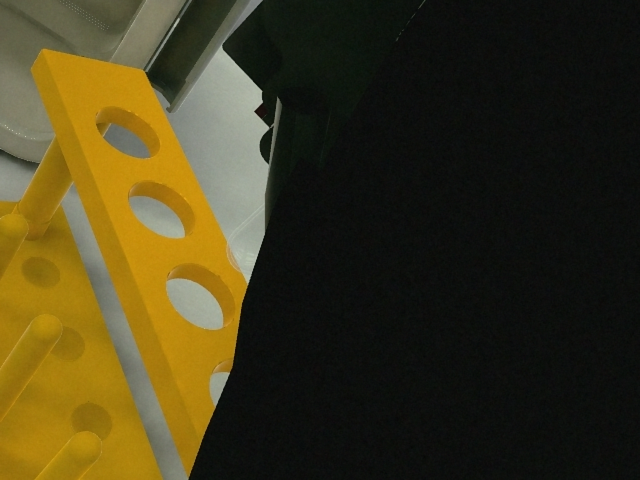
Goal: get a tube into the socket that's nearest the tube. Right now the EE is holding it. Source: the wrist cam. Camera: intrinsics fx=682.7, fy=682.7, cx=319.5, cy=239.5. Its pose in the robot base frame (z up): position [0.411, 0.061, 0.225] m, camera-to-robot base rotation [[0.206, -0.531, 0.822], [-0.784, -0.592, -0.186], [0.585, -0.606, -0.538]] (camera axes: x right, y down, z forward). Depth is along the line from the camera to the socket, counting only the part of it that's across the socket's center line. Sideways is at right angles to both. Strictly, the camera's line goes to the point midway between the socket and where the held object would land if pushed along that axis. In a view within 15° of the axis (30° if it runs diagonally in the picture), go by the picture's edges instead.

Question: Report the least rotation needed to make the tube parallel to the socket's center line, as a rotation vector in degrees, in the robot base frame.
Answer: [-8, -14, 0]
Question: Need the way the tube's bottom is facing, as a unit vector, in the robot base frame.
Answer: [-0.25, 0.14, -0.96]
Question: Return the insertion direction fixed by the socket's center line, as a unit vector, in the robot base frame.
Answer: [0.00, 0.00, -1.00]
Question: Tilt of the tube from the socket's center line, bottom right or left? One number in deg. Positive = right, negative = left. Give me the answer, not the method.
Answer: -6.2
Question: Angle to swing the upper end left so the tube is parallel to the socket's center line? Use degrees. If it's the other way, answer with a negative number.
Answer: 6.2
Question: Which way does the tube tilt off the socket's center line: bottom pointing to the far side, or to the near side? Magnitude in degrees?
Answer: 15.6° to the near side
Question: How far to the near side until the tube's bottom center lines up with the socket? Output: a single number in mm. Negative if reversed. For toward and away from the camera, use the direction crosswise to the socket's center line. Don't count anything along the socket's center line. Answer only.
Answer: 8
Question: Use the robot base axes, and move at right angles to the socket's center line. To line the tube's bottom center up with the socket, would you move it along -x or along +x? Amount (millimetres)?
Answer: 7 mm -x
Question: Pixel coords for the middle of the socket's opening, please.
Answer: (202, 295)
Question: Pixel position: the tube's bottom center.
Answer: (234, 265)
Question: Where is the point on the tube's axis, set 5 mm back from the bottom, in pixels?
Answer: (246, 254)
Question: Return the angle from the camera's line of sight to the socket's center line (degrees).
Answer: 47.5
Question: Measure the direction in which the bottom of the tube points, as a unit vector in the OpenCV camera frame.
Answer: [-0.72, 0.63, 0.28]
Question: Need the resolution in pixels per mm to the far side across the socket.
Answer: 2.4
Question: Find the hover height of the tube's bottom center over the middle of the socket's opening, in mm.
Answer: 10
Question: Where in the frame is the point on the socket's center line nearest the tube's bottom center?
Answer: (219, 275)
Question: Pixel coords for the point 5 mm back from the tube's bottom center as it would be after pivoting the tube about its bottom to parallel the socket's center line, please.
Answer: (244, 255)
